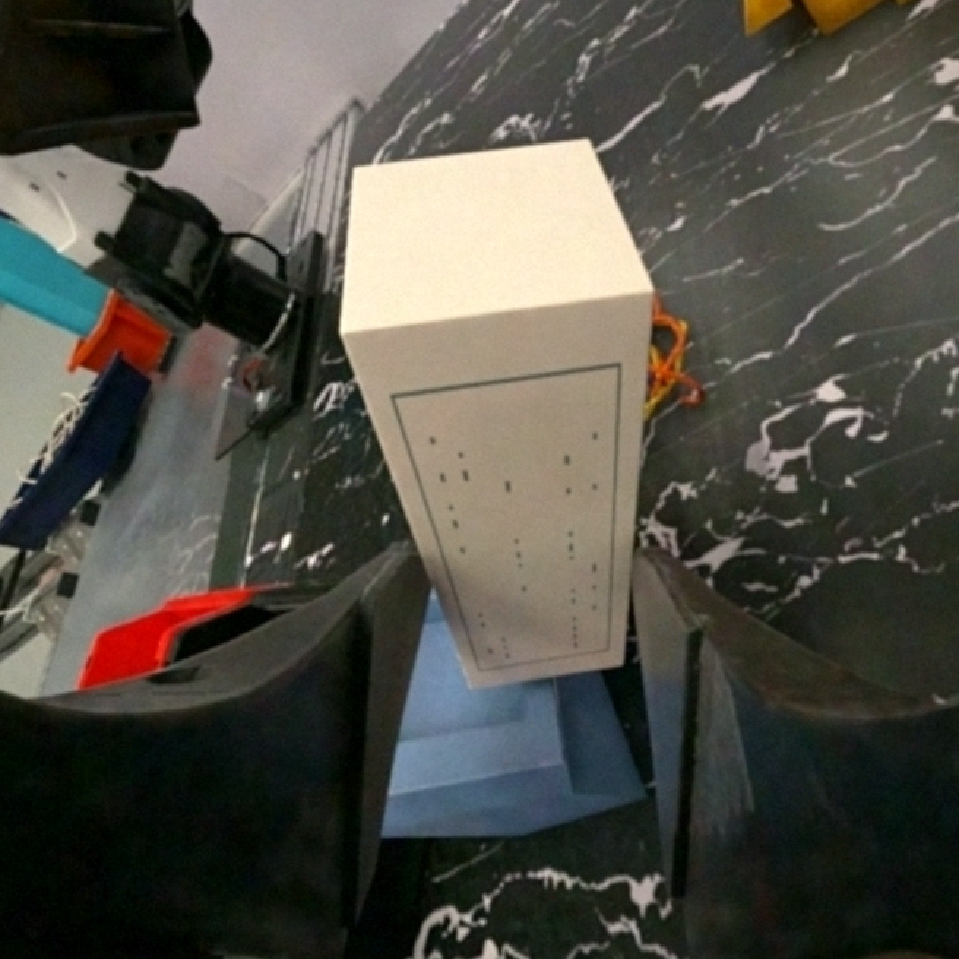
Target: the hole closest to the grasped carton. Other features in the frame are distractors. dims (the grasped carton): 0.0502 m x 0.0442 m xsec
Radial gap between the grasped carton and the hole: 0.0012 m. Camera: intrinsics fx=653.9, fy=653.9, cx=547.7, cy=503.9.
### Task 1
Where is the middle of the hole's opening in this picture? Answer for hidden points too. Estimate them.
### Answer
(444,658)

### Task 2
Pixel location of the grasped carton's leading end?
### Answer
(535,601)

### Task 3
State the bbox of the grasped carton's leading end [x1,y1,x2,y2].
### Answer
[458, 526, 623, 690]

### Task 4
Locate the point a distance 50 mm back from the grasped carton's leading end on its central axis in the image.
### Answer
(521,499)

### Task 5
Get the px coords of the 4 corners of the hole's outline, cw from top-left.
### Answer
(378,609), (511,585), (525,719), (363,749)

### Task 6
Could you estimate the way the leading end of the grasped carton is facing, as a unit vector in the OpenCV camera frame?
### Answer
[0.05, 0.62, 0.78]

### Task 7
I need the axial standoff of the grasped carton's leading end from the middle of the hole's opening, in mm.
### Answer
14.1 mm

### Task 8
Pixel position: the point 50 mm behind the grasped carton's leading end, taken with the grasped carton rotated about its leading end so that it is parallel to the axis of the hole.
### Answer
(507,473)

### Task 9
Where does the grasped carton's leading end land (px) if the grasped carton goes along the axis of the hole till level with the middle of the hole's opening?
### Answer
(541,630)

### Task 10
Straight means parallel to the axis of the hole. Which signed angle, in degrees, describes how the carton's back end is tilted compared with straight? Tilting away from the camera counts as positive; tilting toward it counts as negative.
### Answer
-12°

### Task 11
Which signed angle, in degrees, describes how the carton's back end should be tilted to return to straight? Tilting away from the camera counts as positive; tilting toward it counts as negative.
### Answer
+12°

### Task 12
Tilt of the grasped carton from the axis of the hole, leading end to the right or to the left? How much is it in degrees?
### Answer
left, 1°

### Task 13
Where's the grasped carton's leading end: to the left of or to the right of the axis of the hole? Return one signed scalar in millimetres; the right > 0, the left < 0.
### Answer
31.8

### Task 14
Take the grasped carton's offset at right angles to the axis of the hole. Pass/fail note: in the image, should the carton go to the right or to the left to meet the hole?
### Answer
To the left

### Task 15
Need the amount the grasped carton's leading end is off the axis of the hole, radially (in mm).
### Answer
31.8 mm
